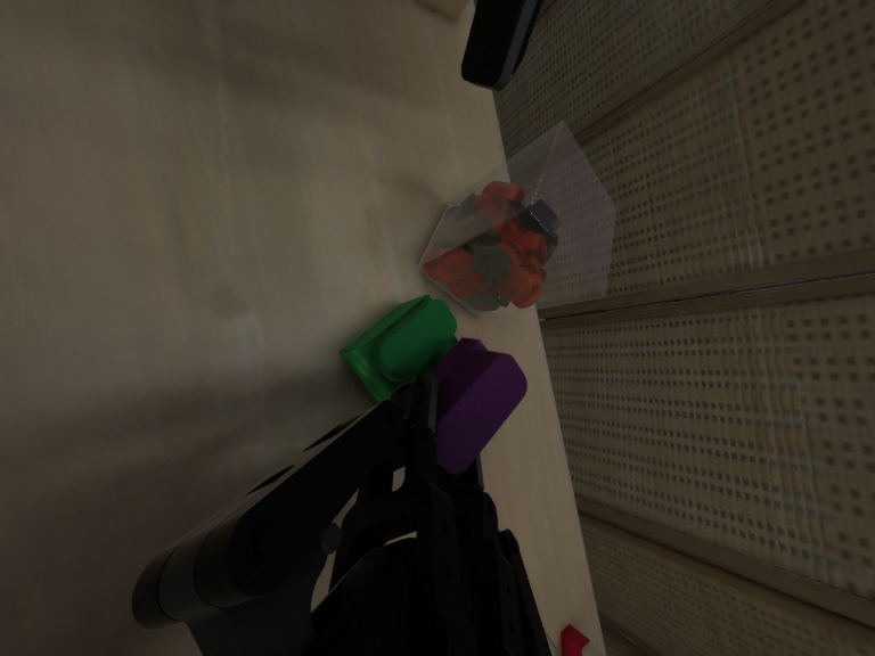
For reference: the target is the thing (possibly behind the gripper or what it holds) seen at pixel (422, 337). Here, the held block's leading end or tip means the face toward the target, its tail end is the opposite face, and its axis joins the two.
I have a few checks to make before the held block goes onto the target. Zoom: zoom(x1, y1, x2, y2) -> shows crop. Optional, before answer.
zoom(260, 280, 600, 620)
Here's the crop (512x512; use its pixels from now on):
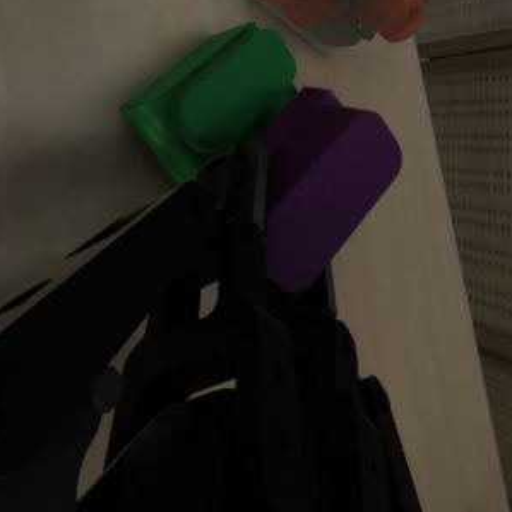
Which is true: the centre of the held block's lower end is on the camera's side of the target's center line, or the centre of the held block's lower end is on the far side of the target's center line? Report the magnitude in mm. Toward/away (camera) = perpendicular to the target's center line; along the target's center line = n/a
8.1 mm to the far side
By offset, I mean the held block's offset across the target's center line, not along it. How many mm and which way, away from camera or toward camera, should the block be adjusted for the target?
8.1 mm toward the camera.
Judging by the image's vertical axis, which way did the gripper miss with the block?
Down
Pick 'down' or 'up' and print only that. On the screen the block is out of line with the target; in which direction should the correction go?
up
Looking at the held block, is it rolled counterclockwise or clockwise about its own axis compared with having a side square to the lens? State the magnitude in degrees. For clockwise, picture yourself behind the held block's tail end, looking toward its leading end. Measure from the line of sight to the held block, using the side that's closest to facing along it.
22° clockwise
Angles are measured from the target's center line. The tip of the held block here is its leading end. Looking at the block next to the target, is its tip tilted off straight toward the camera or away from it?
Its tip is tilted off away from the camera.
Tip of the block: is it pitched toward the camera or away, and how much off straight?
Away, 8°
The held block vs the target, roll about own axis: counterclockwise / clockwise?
counterclockwise
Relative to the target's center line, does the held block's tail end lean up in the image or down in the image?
down
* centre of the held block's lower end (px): [273, 168]
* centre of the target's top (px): [244, 86]
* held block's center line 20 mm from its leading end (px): [301, 181]
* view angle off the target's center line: 34°
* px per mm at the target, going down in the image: 2.5
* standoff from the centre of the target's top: 8.1 mm
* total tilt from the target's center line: 11°
